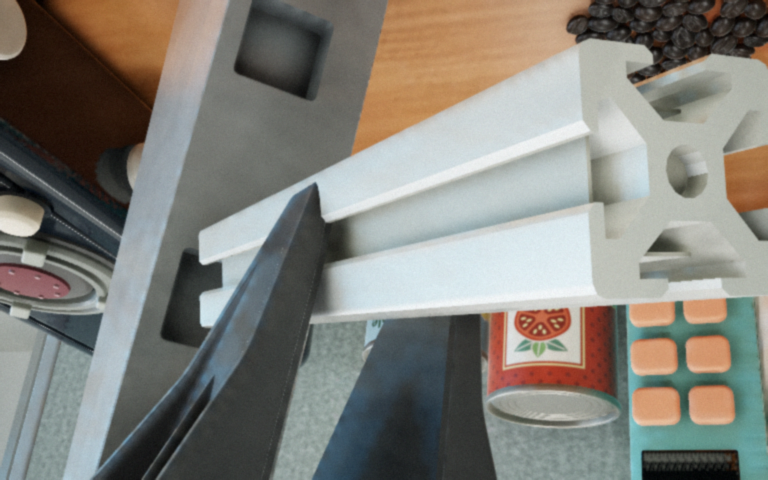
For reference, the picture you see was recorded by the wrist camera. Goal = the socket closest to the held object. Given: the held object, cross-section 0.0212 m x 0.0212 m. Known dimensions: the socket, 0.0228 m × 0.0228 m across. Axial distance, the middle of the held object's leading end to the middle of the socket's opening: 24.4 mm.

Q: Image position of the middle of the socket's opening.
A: [217, 303]

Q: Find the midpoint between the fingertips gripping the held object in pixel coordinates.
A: [391, 210]

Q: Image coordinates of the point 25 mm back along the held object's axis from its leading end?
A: [283, 269]

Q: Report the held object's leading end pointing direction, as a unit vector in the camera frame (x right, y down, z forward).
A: [-0.42, 0.11, 0.90]

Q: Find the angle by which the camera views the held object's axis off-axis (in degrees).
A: 17

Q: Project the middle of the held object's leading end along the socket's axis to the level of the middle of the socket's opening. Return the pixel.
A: [219, 283]

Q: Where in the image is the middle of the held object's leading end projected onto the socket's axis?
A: [244, 300]

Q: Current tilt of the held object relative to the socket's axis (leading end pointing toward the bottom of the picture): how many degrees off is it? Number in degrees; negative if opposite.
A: 0

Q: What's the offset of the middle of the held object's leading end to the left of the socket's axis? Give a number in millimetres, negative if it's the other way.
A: -0.5

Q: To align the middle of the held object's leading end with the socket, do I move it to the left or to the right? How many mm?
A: 0.5 mm left

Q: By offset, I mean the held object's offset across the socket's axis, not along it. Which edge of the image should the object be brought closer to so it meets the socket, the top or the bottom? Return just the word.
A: bottom

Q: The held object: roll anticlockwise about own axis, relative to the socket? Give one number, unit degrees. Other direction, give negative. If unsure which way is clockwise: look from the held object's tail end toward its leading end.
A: +16

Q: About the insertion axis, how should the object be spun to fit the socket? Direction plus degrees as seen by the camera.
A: CW 16°

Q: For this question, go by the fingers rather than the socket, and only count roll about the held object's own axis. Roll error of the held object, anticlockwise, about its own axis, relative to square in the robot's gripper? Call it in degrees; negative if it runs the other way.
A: +16
